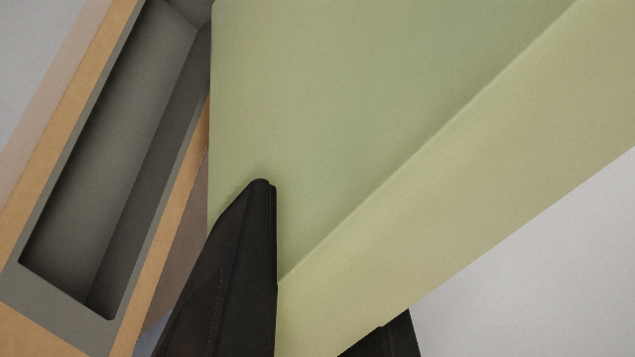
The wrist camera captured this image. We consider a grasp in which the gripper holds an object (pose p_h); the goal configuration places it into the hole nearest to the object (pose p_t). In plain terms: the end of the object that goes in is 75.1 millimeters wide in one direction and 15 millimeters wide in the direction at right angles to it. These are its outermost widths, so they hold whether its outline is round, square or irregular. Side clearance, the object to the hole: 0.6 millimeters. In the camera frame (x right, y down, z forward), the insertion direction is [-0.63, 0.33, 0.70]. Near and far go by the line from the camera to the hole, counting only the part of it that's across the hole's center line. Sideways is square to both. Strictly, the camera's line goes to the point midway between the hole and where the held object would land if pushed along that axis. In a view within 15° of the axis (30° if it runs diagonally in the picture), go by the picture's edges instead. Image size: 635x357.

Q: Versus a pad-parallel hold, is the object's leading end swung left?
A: yes

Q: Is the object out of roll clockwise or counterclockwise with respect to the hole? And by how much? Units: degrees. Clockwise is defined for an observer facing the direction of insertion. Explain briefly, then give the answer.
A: Across its leading end, its midline runs from (207, 150) to (284, 177)
Matched to the hole, that would run from (208, 144) to (284, 182)
So it's rolled about 10° counterclockwise
Answer: counterclockwise, 10°

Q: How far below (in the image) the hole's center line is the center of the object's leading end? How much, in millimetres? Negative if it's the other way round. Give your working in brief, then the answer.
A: Leading end at (247, 164), hole at (150, 100)
Gap along the axis ≈ 11.2 mm
Pushed straight in, it lands at (211, 185)
Its miss has a component of 104.7 px toward the bottom of the picture
Scale that way ≈ 5.81 px/mm
Offset = 104.7 / 5.81 = 18.0 mm
Answer: 18.0

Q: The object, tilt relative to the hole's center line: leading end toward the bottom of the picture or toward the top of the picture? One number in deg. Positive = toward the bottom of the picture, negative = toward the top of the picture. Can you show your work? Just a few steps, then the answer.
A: Leading end at (247, 164)
30 mm back along its center line: (353, 40)
If it were straight, that would be at (372, 89)
The difference has a component of 49.7 px toward the top of the picture
At about 7.32 px/mm, that's 49.7 / 7.32 = 6.8 mm
Its rear end leans asin(6.8 / 30) = 13° that way, so its leading end points toward the bottom of the picture
Answer: 13

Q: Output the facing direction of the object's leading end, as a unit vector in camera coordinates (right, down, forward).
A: [-0.55, 0.56, 0.62]

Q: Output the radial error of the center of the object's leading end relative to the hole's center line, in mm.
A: 18.0 mm
